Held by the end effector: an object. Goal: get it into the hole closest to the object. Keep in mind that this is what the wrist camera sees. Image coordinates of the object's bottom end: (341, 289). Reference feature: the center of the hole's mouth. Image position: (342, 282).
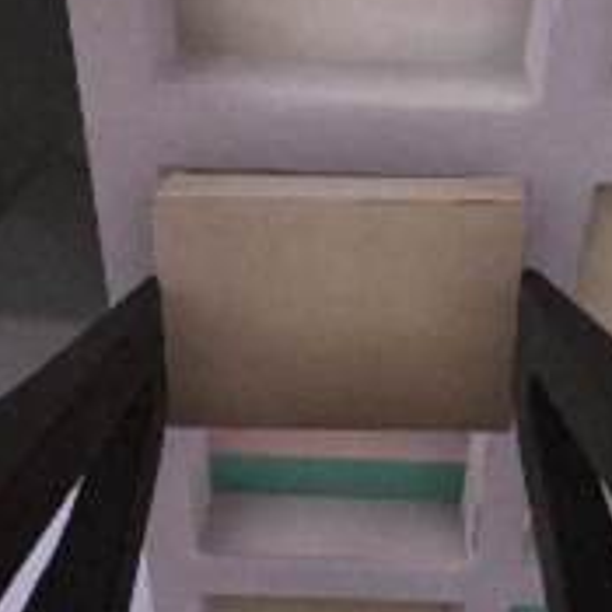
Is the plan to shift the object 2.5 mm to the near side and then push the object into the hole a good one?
Not yet. That move goes the wrong way. Tilt the object's tail end 11 degrees to the far side, pivoting on its leading end. Shift the object 2.5 mm to the far side. Then slide it straight in.
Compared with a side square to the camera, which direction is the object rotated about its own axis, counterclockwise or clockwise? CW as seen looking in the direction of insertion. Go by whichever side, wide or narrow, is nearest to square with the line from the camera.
counterclockwise
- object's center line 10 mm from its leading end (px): (339, 320)
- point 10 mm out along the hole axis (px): (339, 322)
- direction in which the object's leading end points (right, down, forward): [0.01, -0.26, 0.97]
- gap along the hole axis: 5.0 mm
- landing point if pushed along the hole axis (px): (342, 270)
